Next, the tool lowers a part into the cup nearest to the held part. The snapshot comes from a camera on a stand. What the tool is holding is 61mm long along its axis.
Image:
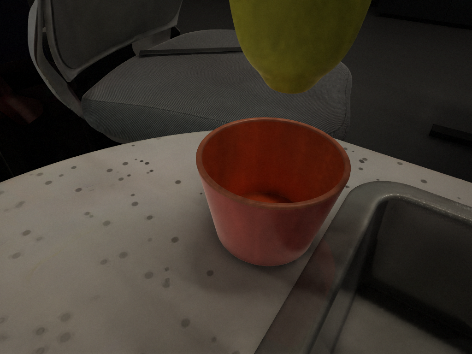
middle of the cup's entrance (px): (272, 153)
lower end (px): (290, 90)
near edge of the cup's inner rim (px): (265, 201)
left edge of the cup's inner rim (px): (203, 145)
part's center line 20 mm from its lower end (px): (295, 20)
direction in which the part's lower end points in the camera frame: [0.03, 0.80, 0.59]
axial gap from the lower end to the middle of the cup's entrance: 26.3 mm
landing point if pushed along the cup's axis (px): (281, 156)
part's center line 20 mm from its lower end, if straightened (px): (299, 21)
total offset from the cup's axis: 3.9 mm
